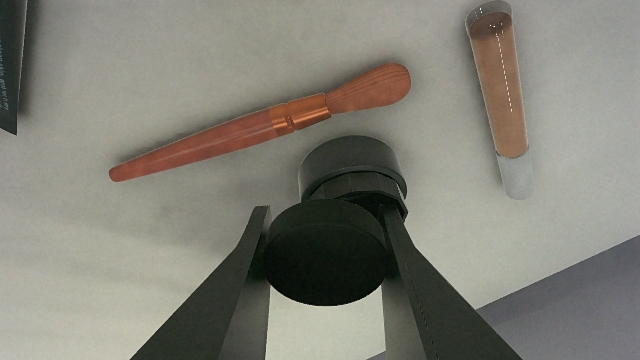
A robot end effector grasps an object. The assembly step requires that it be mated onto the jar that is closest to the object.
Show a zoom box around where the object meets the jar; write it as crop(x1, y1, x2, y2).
crop(180, 90, 450, 360)
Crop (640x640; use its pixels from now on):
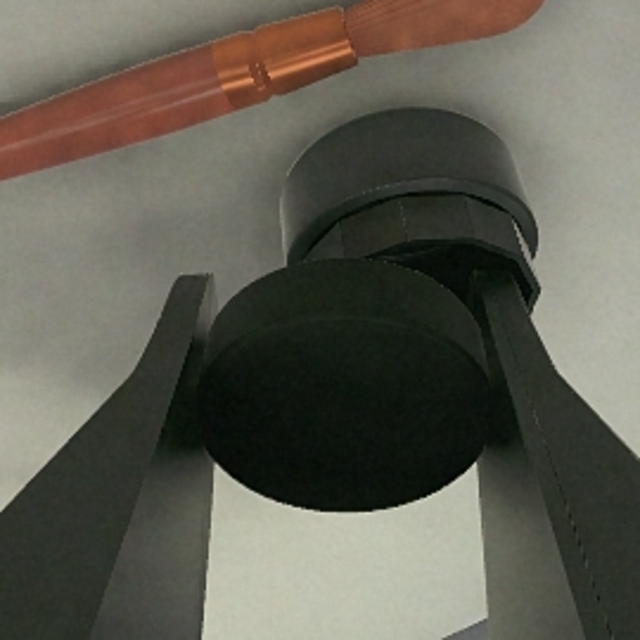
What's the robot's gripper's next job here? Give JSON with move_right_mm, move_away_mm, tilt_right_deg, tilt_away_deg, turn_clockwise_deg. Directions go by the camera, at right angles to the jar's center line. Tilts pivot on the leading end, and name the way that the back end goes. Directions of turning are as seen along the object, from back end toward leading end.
{"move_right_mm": 14.8, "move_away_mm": -0.4, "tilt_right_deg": 5, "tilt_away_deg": 14, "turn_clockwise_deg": 0}
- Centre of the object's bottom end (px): (344, 364)
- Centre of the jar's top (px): (422, 312)
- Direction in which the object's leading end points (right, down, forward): [0.01, -0.59, 0.81]
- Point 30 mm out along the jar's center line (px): (457, 476)
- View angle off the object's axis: 46.1°
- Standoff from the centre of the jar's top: 7.6 mm
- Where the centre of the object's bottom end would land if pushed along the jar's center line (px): (339, 327)
